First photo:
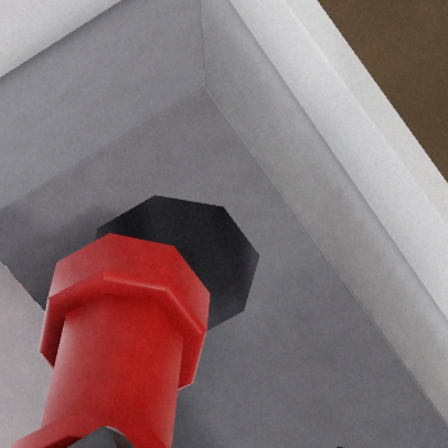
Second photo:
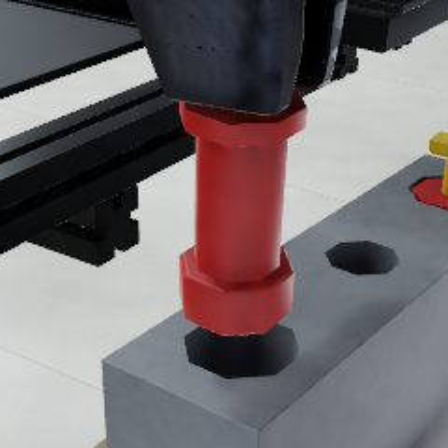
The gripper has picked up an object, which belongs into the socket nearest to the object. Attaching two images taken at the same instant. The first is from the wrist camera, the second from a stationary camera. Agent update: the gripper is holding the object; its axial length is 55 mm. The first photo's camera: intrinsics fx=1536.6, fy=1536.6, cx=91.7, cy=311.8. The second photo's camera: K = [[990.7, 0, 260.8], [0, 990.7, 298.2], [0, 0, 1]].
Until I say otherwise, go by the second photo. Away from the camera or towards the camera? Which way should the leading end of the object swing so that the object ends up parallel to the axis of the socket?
Towards
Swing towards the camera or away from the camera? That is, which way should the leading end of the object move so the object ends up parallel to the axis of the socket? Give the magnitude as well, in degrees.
Towards, 5 deg
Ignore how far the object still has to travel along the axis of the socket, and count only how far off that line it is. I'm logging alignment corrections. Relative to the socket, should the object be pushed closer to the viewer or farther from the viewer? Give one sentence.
It should be pushed farther from the viewer.
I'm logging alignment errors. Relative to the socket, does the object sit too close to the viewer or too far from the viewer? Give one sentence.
It sits too close to the viewer.
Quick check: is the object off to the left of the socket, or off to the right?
It's off to the left.
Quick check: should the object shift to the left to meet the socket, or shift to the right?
It should shift to the right.
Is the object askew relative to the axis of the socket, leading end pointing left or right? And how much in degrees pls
Left, 1 deg
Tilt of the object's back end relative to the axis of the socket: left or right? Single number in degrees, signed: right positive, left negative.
1
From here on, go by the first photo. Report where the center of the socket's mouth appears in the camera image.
(171, 270)
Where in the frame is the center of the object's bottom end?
(128, 299)
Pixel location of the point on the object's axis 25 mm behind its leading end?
(107, 423)
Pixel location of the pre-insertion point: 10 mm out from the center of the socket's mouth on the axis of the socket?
(172, 313)
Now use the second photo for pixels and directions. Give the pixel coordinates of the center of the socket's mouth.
(242, 345)
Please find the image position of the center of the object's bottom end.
(234, 306)
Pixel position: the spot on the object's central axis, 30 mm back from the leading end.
(240, 155)
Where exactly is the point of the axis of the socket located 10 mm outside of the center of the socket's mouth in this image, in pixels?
(243, 300)
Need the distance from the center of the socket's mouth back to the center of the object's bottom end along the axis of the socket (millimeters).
12.5 mm
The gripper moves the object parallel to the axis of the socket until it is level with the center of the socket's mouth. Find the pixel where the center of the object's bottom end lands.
(233, 364)
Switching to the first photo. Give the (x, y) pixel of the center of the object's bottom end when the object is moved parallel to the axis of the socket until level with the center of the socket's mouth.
(129, 246)
